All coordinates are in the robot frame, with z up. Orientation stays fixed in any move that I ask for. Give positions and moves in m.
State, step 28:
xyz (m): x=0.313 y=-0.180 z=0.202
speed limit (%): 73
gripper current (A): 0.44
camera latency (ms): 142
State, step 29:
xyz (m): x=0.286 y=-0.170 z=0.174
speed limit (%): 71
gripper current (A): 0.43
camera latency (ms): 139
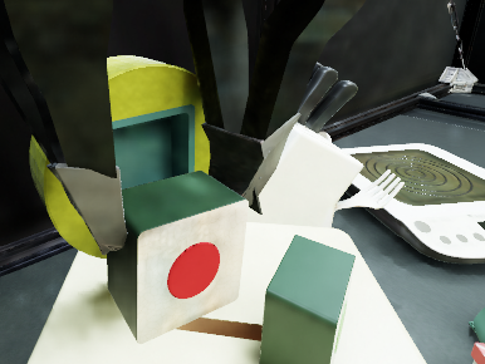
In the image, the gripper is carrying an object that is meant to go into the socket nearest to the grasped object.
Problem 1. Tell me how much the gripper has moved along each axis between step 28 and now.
x=-0.027 y=0.010 z=-0.028

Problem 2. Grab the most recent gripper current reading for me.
0.43 A

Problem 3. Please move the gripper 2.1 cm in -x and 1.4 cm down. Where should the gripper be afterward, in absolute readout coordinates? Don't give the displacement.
x=0.265 y=-0.170 z=0.160
